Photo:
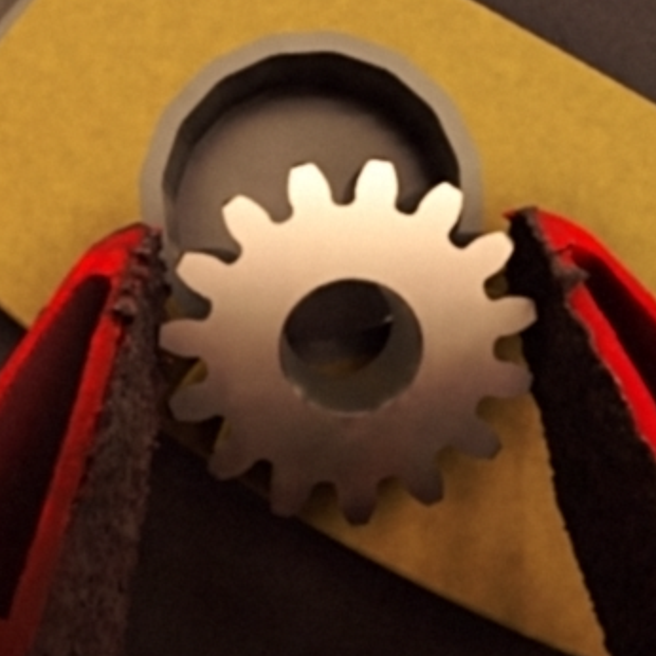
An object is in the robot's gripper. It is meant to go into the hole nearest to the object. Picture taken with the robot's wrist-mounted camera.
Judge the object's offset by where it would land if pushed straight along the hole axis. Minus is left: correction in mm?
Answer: -3.2 mm
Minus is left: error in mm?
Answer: 3.2 mm
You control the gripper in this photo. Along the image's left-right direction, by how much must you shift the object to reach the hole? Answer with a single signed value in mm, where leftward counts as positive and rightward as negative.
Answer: +3.2 mm
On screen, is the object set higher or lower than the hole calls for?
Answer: lower
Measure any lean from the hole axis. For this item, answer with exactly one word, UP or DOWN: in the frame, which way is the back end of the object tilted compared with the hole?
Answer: DOWN
